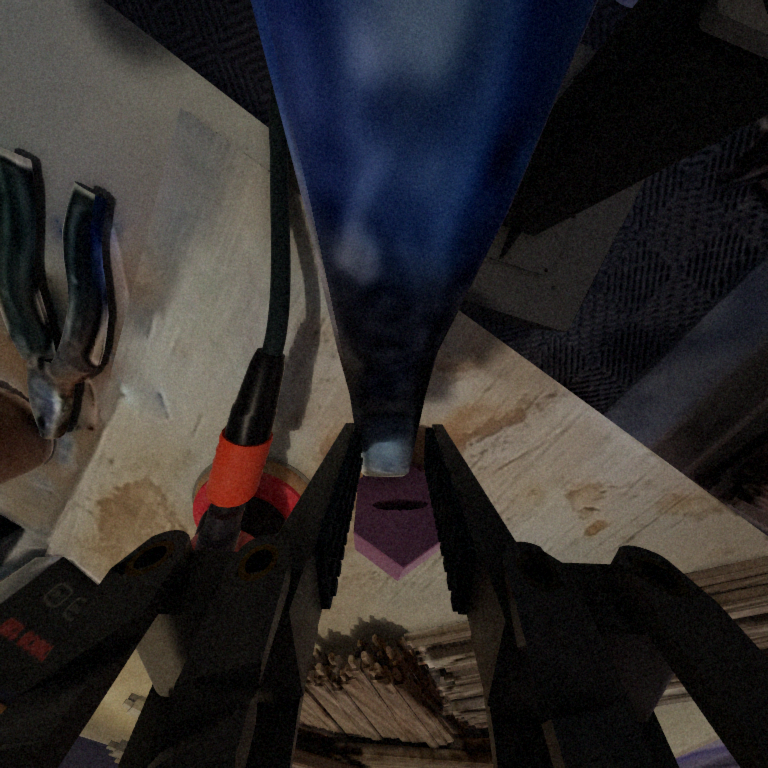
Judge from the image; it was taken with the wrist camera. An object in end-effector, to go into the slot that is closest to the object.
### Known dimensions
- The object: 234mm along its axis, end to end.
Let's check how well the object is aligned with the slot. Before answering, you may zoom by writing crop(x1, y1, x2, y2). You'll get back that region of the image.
crop(240, 300, 470, 530)
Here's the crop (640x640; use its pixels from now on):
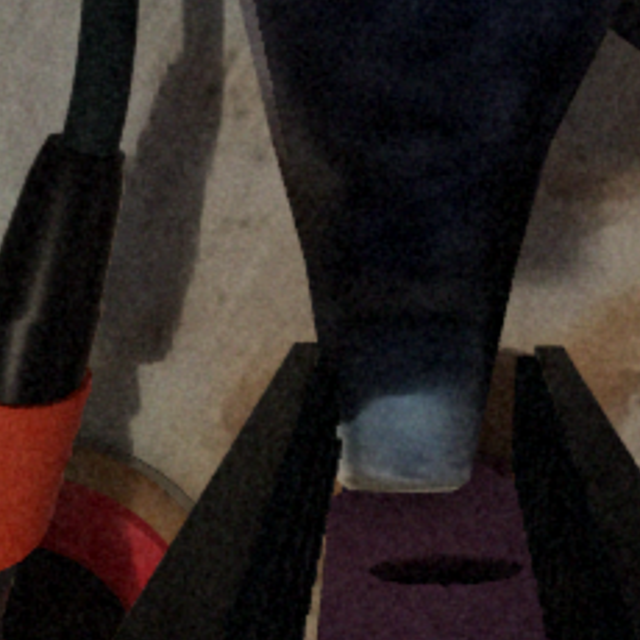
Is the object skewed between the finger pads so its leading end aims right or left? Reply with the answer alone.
left
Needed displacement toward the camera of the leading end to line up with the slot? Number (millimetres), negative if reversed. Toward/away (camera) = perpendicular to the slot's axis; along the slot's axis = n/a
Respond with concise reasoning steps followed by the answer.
Leading end at (402, 489), slot at (446, 569)
Gap along the axis ≈ 9.0 mm
Pushed straight in, it lands at (400, 509)
Its miss has a component of 48.5 px away from the camera
Scale that way ≈ 4.66 px/mm
Offset = 48.5 / 4.66 = 10.4 mm
Answer: 10.4
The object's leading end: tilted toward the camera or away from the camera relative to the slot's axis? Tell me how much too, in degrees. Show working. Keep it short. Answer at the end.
If it were straight, the object would be seen about 27° from end-on
It's seen about 18° from end-on
Its tail end leans 27 - 18 = 9° toward the camera, so its leading end points away from the camera
Answer: 9° away
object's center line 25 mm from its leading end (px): (407, 444)
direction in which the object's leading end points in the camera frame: [-0.04, 0.64, 0.77]
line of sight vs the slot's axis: 22°
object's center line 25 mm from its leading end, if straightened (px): (409, 424)
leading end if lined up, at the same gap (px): (451, 550)
